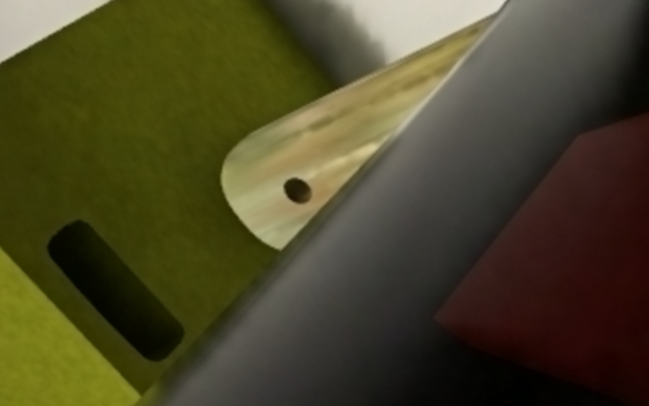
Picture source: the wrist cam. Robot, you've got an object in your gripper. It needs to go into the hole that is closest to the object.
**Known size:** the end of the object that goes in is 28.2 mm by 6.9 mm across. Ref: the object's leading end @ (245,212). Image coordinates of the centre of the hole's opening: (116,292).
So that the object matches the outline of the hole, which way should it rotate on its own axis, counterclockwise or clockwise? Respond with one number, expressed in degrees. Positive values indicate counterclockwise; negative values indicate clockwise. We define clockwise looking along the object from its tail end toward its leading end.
-1

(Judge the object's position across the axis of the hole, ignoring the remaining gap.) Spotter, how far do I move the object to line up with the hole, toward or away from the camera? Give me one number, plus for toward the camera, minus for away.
+21.6 mm

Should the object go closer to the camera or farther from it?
Closer

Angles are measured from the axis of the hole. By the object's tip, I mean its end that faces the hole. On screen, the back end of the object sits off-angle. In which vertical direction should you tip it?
Up

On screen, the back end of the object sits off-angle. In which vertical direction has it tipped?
Down
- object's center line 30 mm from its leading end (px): (350,160)
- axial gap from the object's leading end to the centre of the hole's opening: 15.6 mm
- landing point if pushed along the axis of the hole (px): (196,243)
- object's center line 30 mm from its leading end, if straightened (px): (344,149)
